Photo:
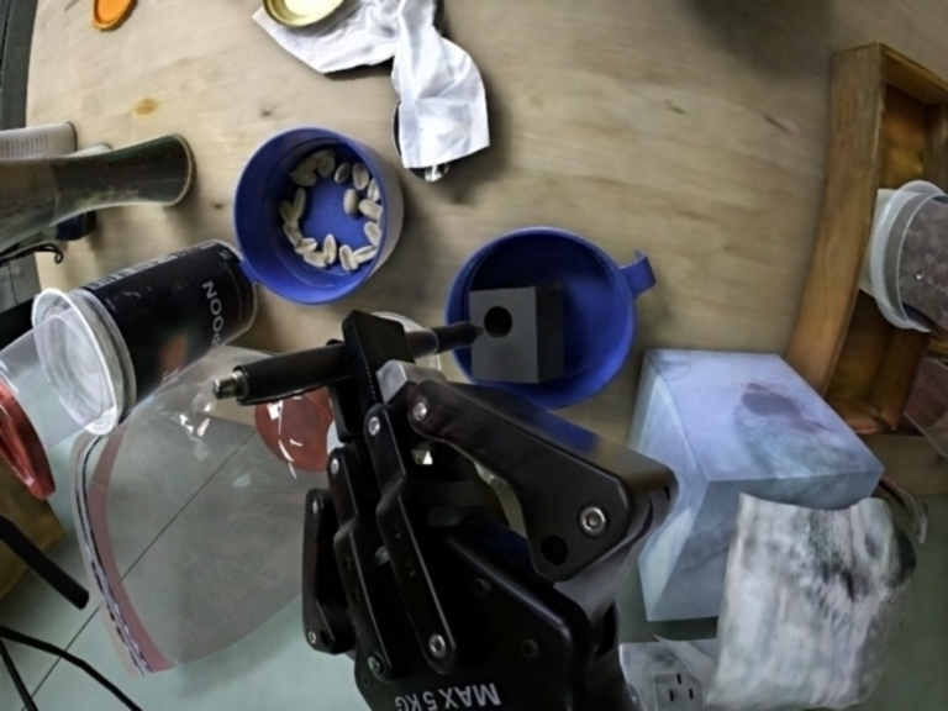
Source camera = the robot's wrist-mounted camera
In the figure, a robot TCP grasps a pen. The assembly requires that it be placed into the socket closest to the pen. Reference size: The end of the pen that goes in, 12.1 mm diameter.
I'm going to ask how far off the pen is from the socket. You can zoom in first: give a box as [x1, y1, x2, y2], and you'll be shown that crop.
[410, 260, 540, 390]
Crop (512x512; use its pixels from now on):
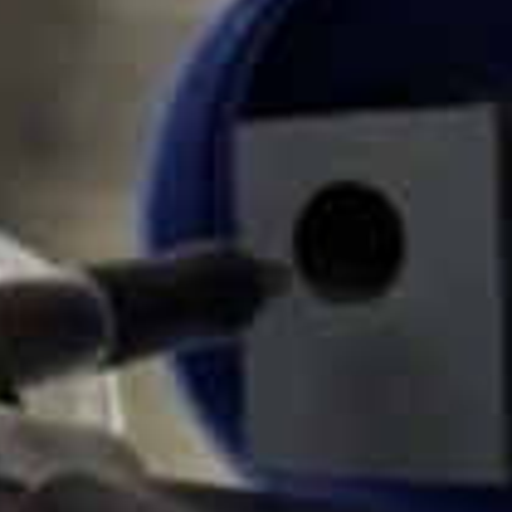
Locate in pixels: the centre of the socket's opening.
(347, 244)
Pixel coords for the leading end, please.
(282, 277)
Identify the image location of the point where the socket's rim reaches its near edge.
(403, 240)
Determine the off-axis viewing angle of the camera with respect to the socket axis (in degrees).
30
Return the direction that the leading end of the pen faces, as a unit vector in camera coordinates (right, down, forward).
[0.49, -0.15, 0.86]
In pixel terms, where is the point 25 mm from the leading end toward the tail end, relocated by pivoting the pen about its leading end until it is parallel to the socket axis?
(165, 287)
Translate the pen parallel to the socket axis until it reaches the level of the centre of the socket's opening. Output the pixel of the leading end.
(354, 272)
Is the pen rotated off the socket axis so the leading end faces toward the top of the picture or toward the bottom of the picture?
up
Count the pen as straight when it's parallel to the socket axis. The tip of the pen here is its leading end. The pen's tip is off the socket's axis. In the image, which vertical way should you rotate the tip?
Down
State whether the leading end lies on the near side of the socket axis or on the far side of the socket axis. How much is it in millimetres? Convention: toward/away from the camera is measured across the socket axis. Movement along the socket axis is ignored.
1 mm to the near side
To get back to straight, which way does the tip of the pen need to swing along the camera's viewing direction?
Toward the camera
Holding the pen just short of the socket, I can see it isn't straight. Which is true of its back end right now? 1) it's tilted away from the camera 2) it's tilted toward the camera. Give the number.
2
